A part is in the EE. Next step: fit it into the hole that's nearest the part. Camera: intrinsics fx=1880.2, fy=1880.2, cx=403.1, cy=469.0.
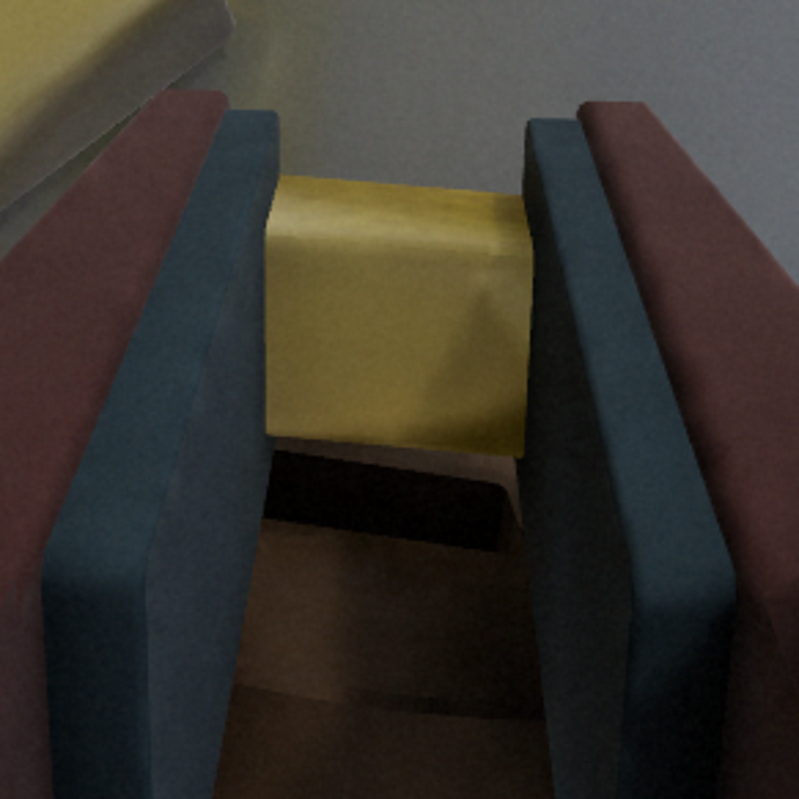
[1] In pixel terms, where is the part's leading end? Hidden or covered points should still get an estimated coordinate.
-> (375, 407)
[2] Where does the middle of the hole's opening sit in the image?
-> (353, 494)
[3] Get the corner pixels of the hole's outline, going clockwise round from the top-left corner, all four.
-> (193, 437), (505, 484), (530, 557), (179, 505)
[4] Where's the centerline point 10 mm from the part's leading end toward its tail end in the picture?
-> (386, 242)
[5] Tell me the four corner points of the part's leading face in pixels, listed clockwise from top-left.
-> (226, 355), (544, 383), (544, 466), (188, 434)
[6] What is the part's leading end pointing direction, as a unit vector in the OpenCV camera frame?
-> [-0.07, 0.92, 0.39]
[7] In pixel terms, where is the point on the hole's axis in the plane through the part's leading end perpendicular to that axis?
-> (373, 375)
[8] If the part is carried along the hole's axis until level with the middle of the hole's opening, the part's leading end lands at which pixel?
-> (353, 533)
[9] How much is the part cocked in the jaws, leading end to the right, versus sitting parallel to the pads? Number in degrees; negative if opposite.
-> -2
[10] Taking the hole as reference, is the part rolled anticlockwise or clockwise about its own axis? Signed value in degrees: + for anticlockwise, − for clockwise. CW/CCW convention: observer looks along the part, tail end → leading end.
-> -6
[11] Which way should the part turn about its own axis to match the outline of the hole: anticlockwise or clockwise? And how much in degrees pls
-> 6° anticlockwise
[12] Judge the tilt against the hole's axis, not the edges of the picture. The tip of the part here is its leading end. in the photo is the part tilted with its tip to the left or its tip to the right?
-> right
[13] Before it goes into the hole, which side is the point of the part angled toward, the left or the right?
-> It's angled toward the right.
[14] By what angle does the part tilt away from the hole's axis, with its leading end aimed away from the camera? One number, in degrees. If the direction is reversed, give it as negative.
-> 7
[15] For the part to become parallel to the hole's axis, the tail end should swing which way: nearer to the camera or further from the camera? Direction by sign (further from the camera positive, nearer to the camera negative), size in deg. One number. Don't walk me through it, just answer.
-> 7
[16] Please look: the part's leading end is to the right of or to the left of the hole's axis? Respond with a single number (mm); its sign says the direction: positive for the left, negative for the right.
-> -0.4
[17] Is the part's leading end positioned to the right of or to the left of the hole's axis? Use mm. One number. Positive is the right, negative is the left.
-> 0.4
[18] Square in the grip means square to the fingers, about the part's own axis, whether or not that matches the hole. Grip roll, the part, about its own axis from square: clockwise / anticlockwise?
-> Clockwise
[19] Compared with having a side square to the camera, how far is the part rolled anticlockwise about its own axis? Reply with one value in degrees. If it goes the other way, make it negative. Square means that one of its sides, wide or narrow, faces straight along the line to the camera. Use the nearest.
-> -4
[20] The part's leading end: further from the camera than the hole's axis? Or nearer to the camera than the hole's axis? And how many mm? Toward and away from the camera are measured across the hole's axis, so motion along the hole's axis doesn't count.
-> 7.6 mm nearer
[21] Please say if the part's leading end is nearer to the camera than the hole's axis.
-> Yes
